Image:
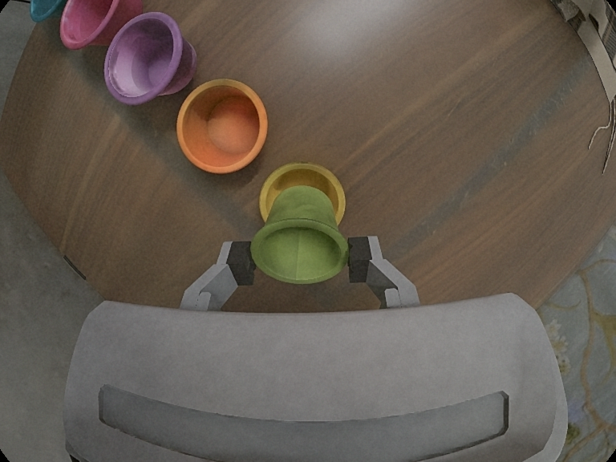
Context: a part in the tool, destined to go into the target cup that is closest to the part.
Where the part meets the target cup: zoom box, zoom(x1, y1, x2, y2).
zoom(240, 140, 380, 280)
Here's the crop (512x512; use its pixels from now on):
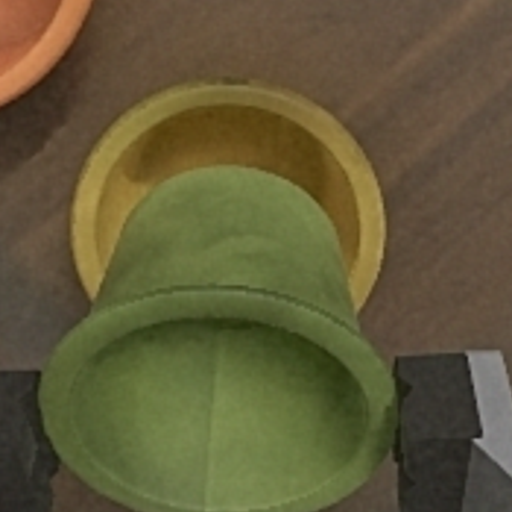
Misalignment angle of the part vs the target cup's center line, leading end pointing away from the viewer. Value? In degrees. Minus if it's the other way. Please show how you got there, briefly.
Leading end at (229, 253)
30 mm back along its center line: (220, 388)
If it were straight, that would be at (224, 329)
The difference has a component of 64.2 px away from the viewer
At about 6.42 px/mm, that's 64.2 / 6.42 = 10.0 mm
Its tail end leans asin(10.0 / 30) = 19° that way, so its leading end points toward the viewer
=> -19
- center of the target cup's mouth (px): (226, 238)
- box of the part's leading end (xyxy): [119, 162, 339, 332]
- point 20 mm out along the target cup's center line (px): (223, 281)
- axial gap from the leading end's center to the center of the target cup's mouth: 8.5 mm
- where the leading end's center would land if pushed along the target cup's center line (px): (230, 237)
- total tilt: 19°
